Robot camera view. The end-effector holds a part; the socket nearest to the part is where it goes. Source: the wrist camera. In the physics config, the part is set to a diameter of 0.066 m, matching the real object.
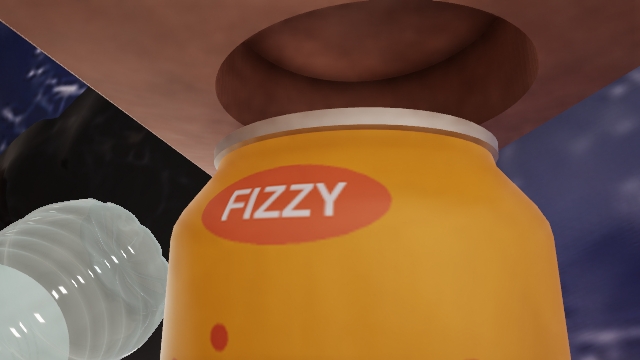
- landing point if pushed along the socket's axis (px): (349, 94)
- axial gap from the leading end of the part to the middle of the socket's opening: 14.9 mm
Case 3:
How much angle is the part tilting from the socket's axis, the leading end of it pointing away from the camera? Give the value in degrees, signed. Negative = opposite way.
-0.3
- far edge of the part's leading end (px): (354, 185)
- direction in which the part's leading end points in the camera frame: [0.00, -0.98, 0.21]
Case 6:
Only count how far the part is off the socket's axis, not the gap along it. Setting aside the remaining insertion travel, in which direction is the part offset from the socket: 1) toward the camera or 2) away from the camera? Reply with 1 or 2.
1
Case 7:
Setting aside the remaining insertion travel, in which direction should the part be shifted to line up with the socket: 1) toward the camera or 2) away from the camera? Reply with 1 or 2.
2
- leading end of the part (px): (351, 160)
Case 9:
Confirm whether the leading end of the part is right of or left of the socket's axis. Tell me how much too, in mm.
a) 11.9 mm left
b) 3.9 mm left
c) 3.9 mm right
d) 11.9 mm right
b
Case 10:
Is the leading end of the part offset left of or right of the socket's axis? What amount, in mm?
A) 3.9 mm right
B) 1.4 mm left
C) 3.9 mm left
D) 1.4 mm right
C
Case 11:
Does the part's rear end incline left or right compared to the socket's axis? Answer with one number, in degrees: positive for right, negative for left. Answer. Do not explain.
-0.1
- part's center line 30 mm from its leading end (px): (354, 314)
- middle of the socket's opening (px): (367, 105)
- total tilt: 0.3°
